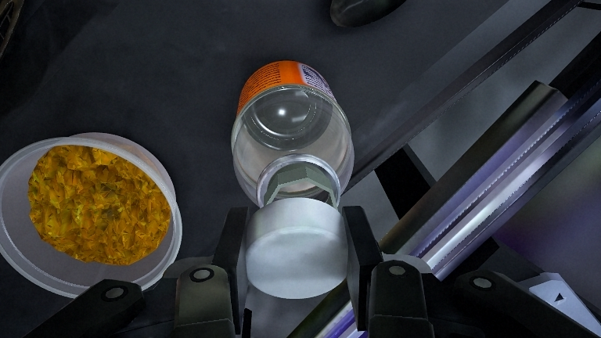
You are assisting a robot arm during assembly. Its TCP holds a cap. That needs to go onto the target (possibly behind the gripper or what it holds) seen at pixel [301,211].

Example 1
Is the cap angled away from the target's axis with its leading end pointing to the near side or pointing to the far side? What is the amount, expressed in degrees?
Near side, 15 degrees
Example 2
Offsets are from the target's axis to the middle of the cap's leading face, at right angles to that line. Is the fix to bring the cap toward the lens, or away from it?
Away from the lens, 4.6 mm.
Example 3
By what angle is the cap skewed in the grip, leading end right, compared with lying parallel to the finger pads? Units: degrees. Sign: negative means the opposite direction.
-1
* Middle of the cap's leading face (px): [296, 235]
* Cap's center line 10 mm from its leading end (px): [297, 258]
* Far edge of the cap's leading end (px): [300, 267]
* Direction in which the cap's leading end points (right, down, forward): [-0.05, -0.63, 0.77]
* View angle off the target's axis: 30 degrees
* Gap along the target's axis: 23.0 mm
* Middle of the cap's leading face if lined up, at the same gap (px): [306, 245]
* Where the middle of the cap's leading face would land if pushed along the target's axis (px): [292, 202]
